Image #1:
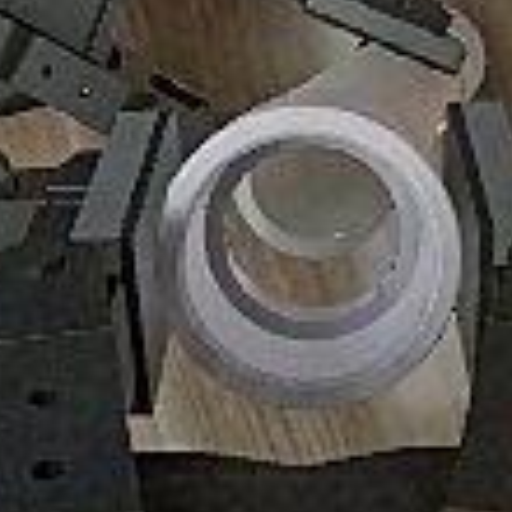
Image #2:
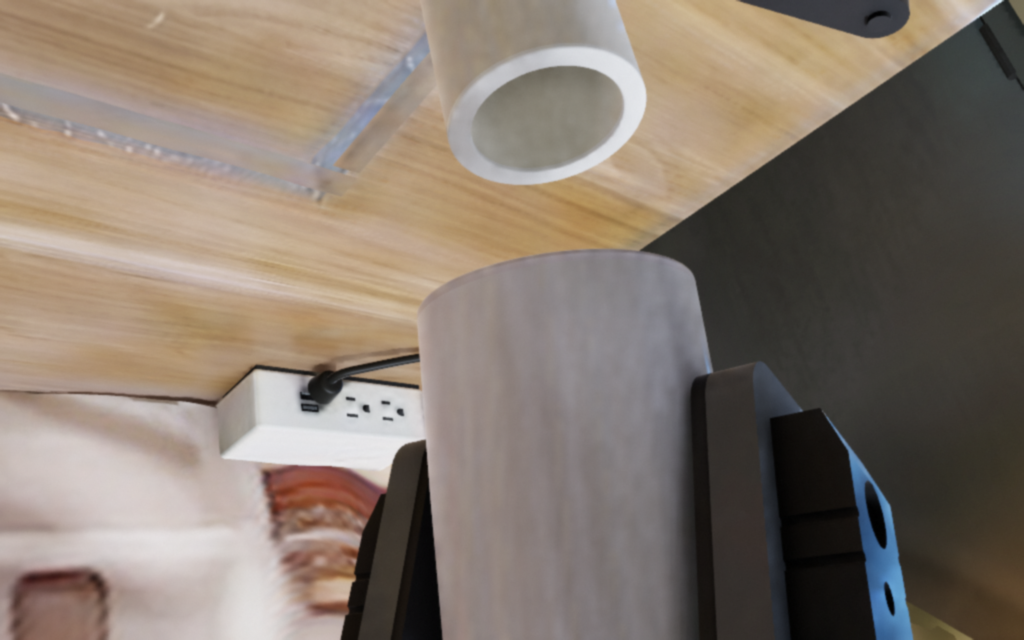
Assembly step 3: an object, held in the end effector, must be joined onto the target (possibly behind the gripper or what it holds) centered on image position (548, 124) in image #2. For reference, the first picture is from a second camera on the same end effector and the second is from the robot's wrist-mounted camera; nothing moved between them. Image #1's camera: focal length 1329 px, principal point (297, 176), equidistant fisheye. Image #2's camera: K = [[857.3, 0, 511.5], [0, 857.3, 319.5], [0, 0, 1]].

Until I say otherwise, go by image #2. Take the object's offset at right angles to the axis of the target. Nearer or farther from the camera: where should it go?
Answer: nearer
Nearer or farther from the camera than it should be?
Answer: farther
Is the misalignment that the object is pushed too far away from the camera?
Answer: Yes
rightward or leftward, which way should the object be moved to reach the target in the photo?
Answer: rightward
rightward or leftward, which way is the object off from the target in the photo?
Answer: leftward
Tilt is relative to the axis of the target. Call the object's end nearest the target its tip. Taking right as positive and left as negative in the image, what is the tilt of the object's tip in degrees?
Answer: 6.2°
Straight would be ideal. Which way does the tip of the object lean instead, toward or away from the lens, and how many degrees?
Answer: Toward the lens, 8.0°
